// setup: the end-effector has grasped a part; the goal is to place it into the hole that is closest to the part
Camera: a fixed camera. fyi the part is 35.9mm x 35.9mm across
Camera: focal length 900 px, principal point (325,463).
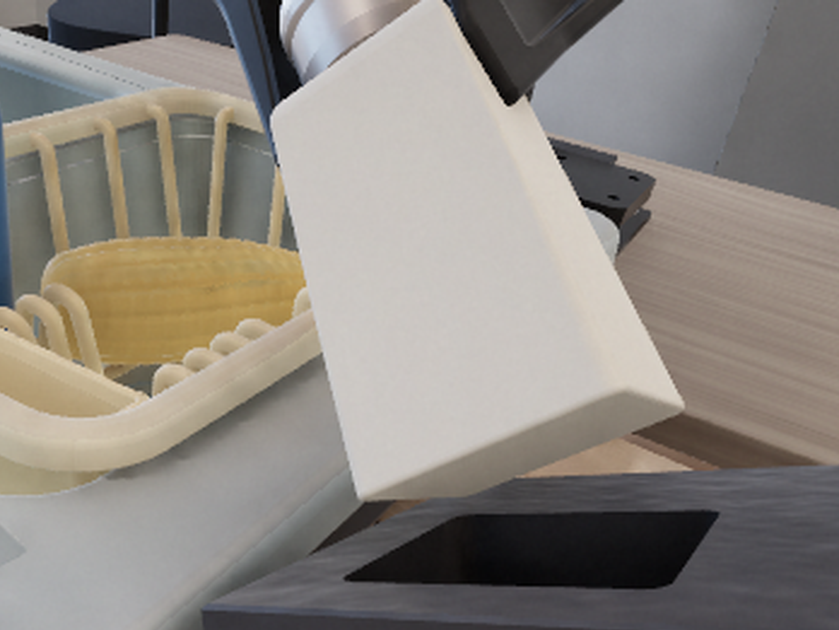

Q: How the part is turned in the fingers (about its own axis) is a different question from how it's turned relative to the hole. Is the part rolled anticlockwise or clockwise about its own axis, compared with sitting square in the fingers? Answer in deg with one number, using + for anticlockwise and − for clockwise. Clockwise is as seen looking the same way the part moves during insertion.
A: 3
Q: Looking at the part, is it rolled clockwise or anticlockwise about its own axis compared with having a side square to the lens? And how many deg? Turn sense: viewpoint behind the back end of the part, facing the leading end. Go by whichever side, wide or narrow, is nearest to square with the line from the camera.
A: clockwise, 18 deg
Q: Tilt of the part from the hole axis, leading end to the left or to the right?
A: right
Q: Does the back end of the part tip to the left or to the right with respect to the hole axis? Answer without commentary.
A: left
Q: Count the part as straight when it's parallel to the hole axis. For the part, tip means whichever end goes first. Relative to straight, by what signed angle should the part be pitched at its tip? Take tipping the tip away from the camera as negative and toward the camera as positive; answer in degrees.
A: -14°
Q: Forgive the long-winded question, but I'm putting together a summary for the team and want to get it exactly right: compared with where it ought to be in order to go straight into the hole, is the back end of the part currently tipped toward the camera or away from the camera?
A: Away
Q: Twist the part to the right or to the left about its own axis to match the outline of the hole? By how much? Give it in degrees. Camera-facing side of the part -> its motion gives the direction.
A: left, 2 deg
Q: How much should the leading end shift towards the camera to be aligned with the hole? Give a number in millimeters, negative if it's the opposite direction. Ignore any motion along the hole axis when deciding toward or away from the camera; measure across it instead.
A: -0.3
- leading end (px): (531,458)
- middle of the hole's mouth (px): (539,543)
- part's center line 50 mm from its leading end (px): (409,128)
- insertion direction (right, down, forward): [0.13, 0.99, 0.11]
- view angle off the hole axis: 77 deg
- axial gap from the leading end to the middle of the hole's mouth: 11.6 mm
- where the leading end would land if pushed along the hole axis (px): (540,544)
